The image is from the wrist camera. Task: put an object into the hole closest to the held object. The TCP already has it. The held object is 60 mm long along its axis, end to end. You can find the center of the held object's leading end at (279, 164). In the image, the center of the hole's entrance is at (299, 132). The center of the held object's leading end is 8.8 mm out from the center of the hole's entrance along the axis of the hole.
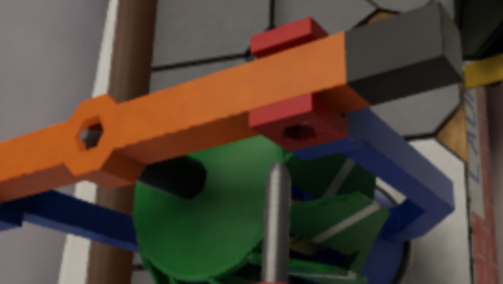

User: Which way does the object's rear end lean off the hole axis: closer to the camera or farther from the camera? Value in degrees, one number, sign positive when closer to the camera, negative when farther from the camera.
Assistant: 6
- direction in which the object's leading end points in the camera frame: [0.00, -0.91, 0.41]
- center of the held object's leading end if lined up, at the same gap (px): (299, 165)
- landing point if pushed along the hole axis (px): (279, 131)
